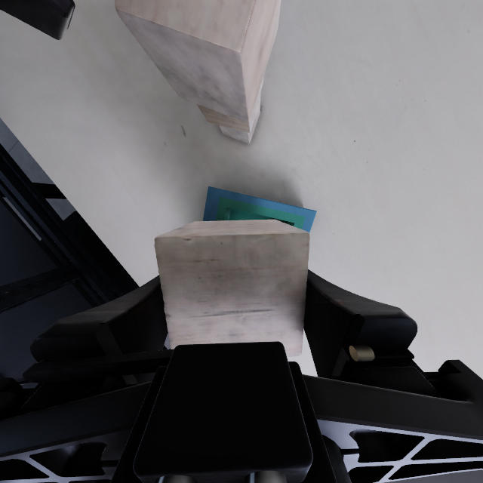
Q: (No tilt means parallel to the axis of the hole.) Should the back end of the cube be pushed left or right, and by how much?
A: Left, 7°
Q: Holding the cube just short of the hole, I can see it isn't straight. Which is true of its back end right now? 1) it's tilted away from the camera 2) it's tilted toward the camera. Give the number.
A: 2
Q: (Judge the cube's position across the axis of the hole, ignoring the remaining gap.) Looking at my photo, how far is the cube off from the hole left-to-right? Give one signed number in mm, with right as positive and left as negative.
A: -14.2 mm
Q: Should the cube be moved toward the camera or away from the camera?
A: toward the camera
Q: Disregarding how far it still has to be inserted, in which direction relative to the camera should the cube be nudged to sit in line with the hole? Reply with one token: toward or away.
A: toward
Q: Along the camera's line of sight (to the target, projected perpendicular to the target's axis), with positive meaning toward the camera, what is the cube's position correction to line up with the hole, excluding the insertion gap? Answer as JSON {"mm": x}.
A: {"mm": 6.7}
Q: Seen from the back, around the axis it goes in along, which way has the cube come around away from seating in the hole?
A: Counterclockwise
